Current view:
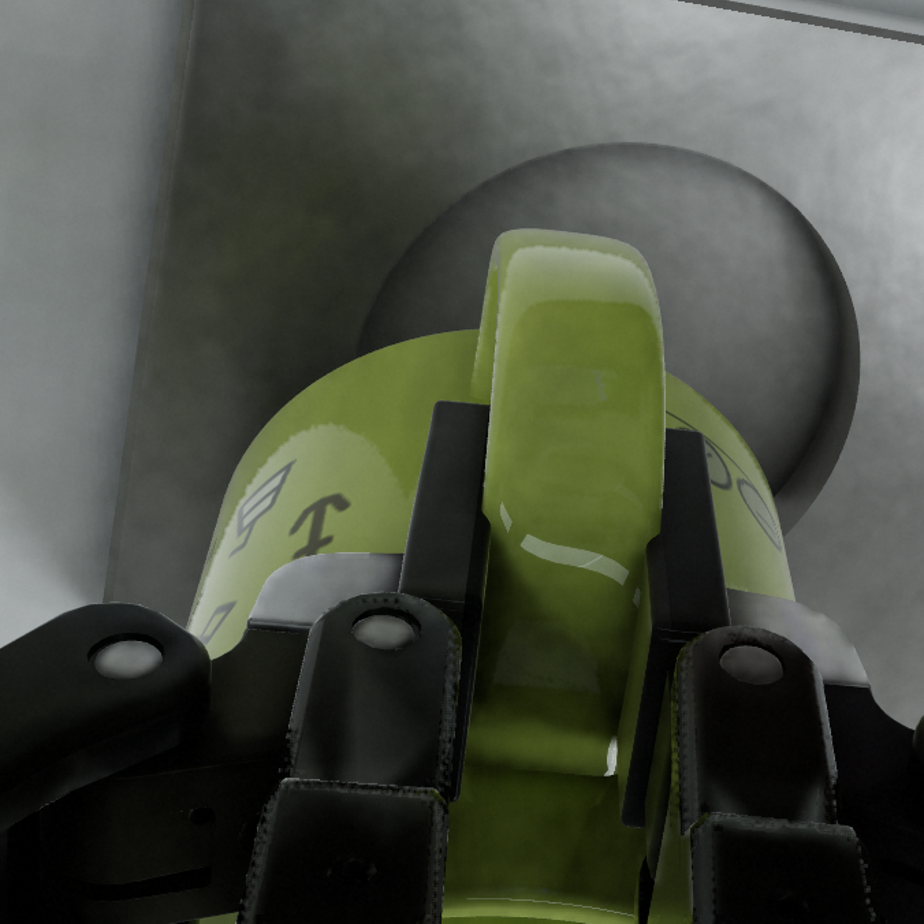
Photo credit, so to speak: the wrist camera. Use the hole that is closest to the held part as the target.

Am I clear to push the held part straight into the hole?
Not yet. Tilt the held part's tail end 11° right and 7° towards the camera, pivoting on its leading end. Move the held part 25.0 mm right and 6.1 mm towards the camera. Then guide it straight in.
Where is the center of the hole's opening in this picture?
(612, 393)
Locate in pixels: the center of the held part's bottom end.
(502, 562)
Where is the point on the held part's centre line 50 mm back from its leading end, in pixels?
(490, 829)
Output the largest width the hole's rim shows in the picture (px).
521 px
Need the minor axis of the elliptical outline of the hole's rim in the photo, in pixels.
464 px
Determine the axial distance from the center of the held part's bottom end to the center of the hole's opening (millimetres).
28.4 mm
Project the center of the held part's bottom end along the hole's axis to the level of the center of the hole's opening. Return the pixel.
(480, 475)
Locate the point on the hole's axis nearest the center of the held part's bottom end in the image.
(648, 471)
